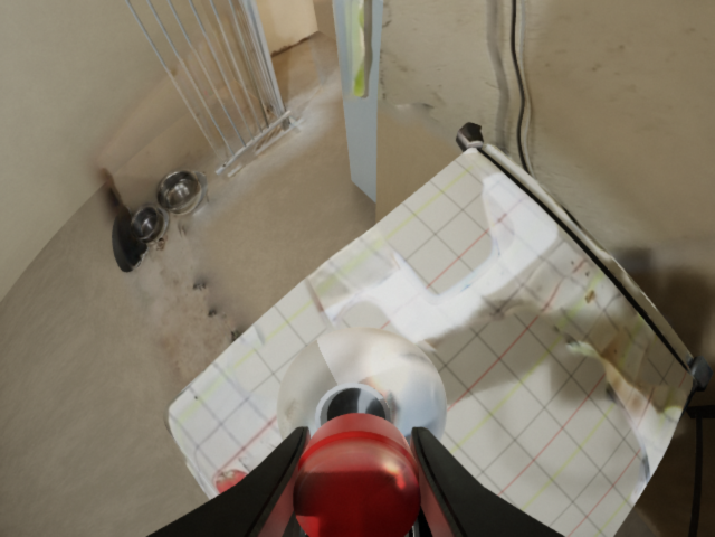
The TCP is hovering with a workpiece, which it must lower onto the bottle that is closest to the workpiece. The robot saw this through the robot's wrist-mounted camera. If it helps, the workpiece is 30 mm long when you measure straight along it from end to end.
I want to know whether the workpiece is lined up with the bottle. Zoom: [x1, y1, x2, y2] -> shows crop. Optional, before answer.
[250, 297, 490, 537]
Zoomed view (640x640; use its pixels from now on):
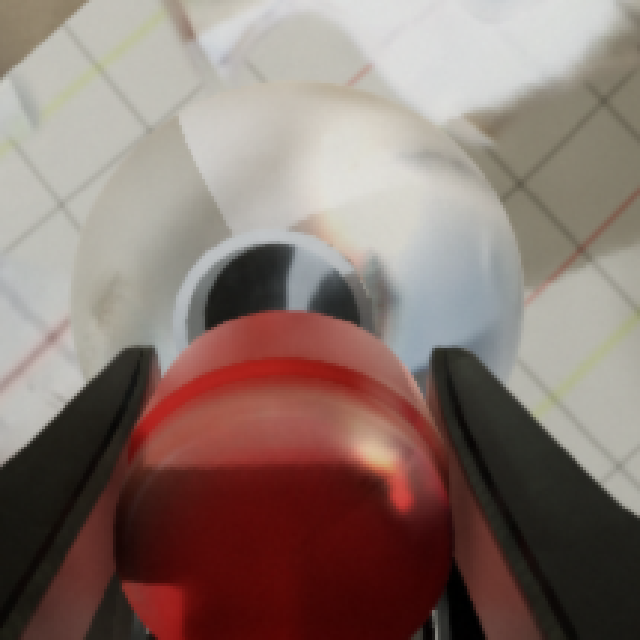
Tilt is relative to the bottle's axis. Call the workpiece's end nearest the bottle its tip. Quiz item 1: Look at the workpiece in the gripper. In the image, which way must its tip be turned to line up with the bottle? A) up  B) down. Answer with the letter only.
B
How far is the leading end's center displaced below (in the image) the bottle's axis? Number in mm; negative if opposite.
10.9
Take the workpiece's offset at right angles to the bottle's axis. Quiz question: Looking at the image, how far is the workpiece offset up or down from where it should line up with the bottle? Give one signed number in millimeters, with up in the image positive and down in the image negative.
-10.9 mm
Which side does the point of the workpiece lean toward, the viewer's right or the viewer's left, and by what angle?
The viewer's left, 3°
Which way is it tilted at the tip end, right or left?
left
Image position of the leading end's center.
(288, 437)
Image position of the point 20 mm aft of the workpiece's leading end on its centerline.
(285, 511)
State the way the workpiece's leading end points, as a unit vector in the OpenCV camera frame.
[0.01, 0.20, 0.98]
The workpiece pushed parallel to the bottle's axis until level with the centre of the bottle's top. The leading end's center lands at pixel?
(293, 422)
